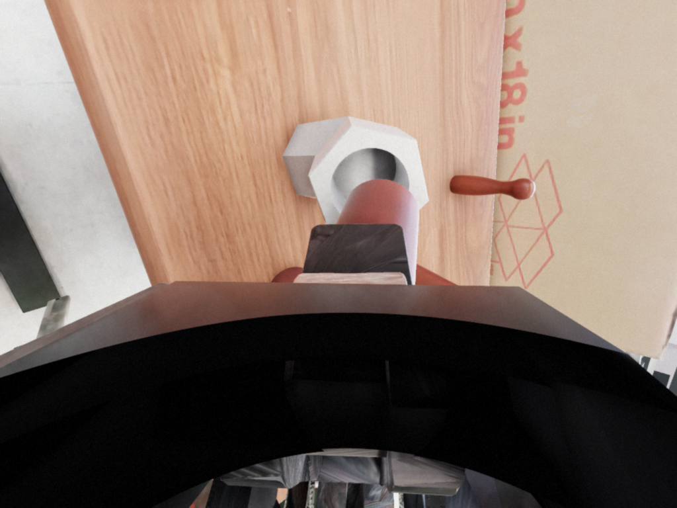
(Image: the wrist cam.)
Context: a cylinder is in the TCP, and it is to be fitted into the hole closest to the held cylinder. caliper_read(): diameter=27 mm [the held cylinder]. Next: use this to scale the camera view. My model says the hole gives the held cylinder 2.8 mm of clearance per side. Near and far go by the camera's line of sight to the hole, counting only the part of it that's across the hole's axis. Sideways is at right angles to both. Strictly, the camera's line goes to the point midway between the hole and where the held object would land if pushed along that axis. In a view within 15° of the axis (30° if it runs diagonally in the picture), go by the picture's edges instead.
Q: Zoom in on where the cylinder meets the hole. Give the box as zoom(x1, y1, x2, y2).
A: zoom(290, 120, 470, 300)
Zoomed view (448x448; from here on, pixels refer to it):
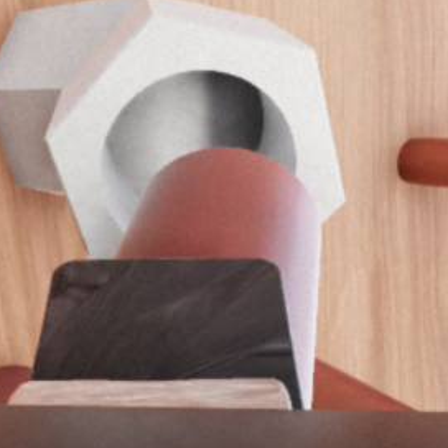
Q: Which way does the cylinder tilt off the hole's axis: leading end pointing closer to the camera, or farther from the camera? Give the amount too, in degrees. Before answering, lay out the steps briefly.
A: Leading end at (225,232)
10 mm back along its center line: (217,269)
If it were straight, that would be at (234,257)
The difference has a component of 6.8 px farther from the camera
At about 6.77 px/mm, that's 6.8 / 6.77 = 1.0 mm
Its back end leans asin(1.0 / 10) = 6° that way, so its leading end points closer to the camera
=> Closer, 6 degrees
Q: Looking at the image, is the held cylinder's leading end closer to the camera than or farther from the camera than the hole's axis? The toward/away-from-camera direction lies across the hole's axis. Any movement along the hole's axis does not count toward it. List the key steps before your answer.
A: Leading end at (225,232), hole at (198,171)
Gap along the axis ≈ 20.3 mm
Pushed straight in, it lands at (211,190)
Its miss has a component of 22.8 px farther from the camera
Scale that way ≈ 5.74 px/mm
Offset = 22.8 / 5.74 = 4.0 mm
=> Farther
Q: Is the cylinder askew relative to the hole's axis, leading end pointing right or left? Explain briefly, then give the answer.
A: Leading end at (225,232)
10 mm back along its center line: (217,269)
If it were straight, that would be at (234,257)
The difference has a component of 20.4 px left
At about 7.47 px/mm, that's 20.4 / 7.47 = 2.7 mm
Its back end leans asin(2.7 / 10) = 16° that way, so its leading end points right
=> Right
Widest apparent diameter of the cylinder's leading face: 186 px
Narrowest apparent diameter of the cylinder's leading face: 160 px
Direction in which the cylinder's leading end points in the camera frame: [0.22, -0.60, 0.77]
